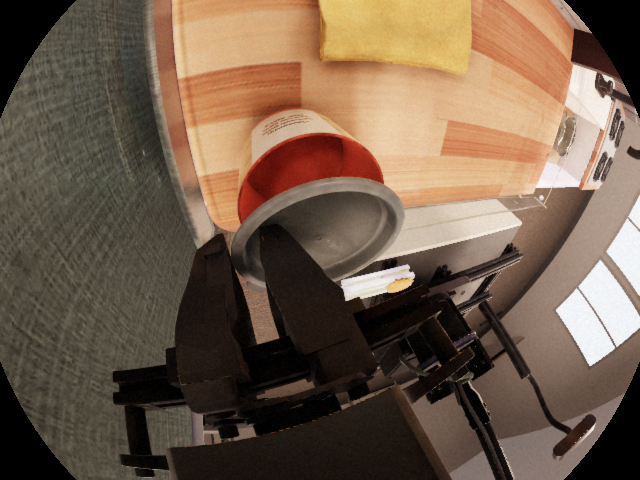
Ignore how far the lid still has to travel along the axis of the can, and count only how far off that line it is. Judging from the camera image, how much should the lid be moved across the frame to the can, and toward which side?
3.3 mm toward the right
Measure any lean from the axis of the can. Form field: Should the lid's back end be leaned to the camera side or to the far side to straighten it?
The back end should be leaned 13.0° to the camera side.
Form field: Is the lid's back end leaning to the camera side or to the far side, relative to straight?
The back end leans 13.0° to the far side.
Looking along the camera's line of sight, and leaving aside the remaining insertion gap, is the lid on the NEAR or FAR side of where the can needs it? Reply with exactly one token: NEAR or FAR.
FAR
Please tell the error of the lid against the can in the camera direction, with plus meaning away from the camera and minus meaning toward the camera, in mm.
+3.5 mm
